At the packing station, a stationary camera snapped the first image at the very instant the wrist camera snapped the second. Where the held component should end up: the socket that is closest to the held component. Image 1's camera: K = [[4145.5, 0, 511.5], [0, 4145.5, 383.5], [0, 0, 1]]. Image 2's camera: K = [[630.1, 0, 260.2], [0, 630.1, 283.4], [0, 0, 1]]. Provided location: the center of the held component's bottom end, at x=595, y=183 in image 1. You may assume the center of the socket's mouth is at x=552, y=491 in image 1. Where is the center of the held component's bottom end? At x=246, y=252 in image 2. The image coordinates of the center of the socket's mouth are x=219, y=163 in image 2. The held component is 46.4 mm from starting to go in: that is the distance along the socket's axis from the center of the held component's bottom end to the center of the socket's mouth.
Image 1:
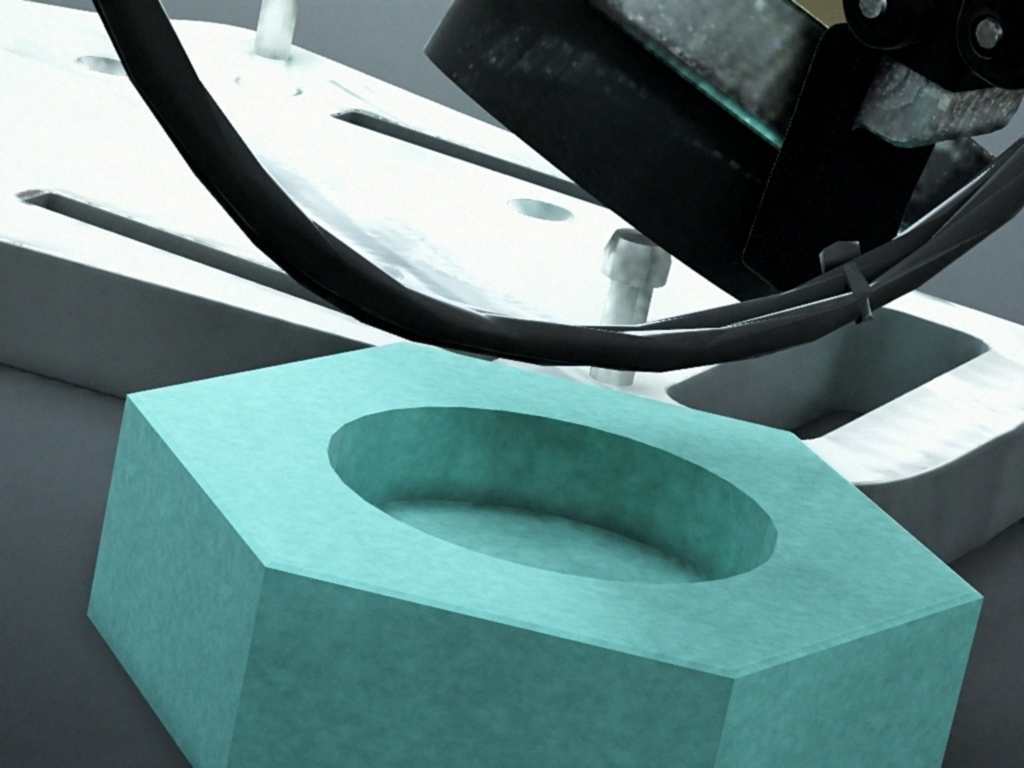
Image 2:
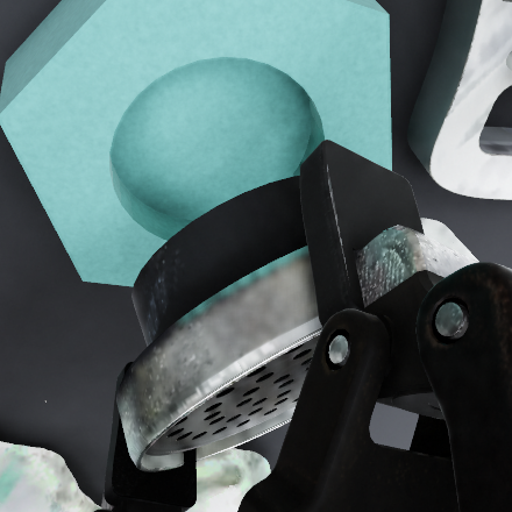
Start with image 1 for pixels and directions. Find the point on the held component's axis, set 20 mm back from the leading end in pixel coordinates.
x=681, y=69
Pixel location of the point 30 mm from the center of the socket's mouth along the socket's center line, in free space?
x=594, y=296
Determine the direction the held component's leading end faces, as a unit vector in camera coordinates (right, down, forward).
[-0.60, 0.79, 0.11]
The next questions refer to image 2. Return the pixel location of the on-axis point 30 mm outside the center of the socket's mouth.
x=238, y=222
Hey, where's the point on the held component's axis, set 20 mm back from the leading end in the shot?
x=283, y=319
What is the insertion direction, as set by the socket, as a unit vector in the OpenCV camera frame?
[-0.21, -0.68, 0.71]
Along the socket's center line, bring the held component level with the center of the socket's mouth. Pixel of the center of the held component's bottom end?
x=216, y=154
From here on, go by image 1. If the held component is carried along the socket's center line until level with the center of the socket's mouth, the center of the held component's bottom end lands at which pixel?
x=530, y=486
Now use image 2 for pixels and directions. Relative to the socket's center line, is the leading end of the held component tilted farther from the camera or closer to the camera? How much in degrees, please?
25° closer
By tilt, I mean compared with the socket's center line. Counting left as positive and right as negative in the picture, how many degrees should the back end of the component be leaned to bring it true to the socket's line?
11°
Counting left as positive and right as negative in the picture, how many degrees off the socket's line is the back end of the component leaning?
-11°
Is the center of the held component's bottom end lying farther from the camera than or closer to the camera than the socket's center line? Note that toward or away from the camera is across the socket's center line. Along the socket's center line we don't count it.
closer
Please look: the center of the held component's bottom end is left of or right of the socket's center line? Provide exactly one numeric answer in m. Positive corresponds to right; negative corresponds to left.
-0.0003
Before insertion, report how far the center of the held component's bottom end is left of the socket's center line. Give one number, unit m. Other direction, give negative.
0.0003
